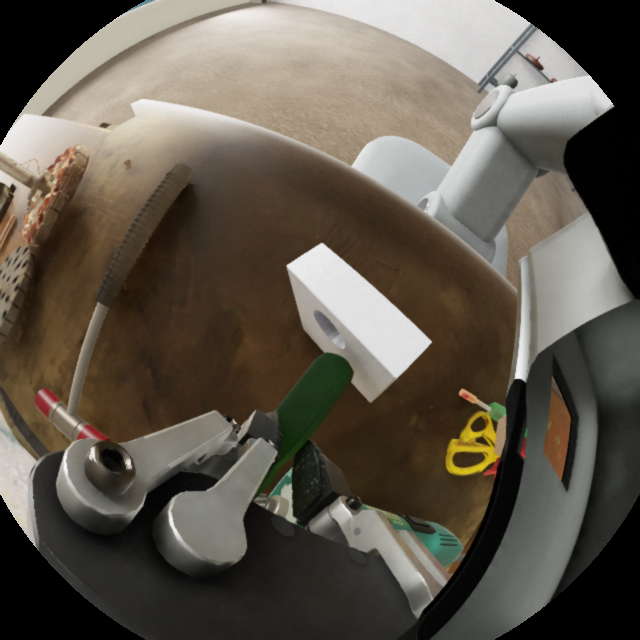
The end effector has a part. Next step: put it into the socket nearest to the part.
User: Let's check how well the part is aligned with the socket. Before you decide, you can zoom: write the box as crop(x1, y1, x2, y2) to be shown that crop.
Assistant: crop(250, 250, 440, 440)
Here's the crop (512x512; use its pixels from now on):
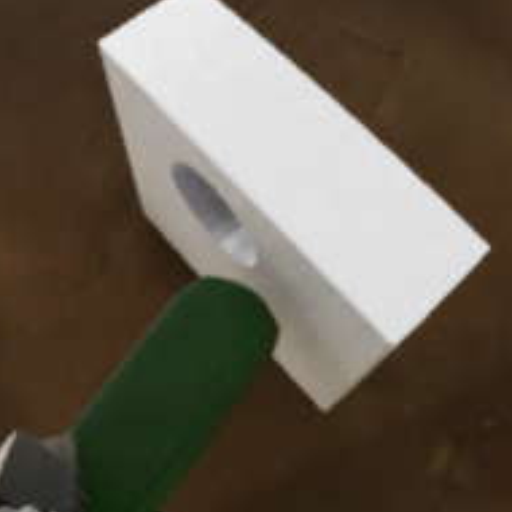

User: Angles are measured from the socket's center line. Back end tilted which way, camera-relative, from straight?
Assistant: Toward the camera.

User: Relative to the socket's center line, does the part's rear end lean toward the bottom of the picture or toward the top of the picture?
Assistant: Down

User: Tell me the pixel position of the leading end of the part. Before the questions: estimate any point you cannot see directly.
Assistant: (247, 298)

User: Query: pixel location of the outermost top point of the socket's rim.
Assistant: (171, 163)

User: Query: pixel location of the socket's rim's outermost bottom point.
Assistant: (253, 265)

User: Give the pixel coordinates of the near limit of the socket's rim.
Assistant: (223, 199)

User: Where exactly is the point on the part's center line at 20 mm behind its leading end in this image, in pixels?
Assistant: (191, 370)

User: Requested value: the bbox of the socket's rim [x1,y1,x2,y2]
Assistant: [170, 160, 256, 265]

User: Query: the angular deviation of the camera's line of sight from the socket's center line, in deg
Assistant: 76

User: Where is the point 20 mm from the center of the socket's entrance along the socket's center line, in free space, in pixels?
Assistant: (139, 271)

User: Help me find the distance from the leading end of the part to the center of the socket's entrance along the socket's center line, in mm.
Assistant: 5.5

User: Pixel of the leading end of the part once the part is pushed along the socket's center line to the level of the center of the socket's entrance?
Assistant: (265, 283)
